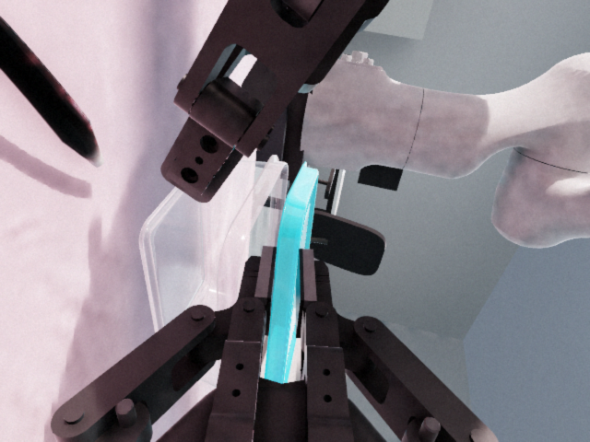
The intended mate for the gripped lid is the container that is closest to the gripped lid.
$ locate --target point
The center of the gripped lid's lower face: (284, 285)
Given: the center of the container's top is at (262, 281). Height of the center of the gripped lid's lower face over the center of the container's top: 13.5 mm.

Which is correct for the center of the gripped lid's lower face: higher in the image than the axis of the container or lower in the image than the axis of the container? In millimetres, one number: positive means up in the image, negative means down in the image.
1

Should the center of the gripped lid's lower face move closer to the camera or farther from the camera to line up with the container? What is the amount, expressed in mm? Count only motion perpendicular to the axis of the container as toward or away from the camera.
Hard to tell from this view: probably between 14 mm closer and 3 mm farther. A closer look or another angle would help.

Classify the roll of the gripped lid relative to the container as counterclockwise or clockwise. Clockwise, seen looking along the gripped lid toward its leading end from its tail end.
clockwise

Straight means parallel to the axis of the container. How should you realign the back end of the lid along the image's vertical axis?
Tilt it down

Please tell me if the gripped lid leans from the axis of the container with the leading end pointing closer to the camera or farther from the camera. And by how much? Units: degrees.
closer, 1°

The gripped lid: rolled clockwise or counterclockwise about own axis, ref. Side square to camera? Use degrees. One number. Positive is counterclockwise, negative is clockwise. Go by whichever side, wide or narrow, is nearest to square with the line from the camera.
31
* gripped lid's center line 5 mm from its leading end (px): (292, 286)
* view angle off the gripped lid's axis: 85°
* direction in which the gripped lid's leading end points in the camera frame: [-0.99, -0.14, 0.09]
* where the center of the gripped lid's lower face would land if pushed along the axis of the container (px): (264, 280)
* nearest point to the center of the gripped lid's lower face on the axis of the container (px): (282, 286)
